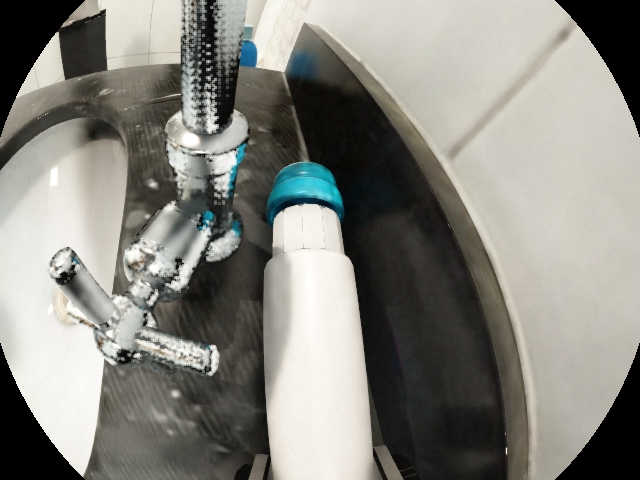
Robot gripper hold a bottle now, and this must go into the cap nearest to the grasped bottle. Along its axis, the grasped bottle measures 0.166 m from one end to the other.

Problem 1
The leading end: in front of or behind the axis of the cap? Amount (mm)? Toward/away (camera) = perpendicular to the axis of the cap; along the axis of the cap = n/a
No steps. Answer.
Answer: Behind, 1.8 mm
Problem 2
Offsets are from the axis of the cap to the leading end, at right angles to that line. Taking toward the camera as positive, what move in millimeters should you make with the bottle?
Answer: 1.8 mm
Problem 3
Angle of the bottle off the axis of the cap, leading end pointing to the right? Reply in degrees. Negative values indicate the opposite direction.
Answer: -1
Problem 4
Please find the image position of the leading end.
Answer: [306, 224]
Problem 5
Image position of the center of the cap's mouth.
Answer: [305, 219]
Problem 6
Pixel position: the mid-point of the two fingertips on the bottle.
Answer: [323, 474]
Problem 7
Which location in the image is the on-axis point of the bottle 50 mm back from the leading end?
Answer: [312, 325]
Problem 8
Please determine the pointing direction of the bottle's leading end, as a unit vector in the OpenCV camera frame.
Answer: [-0.07, -0.87, 0.49]
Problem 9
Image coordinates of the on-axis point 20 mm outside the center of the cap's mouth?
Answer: [306, 256]
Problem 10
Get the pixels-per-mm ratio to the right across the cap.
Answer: 2.0
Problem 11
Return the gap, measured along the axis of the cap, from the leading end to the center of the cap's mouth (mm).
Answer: 1.4 mm
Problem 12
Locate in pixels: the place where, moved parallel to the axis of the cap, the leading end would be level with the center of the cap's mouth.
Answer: [306, 221]
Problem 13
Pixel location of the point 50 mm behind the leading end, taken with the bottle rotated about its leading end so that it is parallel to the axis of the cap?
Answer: [309, 325]
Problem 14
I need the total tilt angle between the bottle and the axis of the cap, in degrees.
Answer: 1 deg
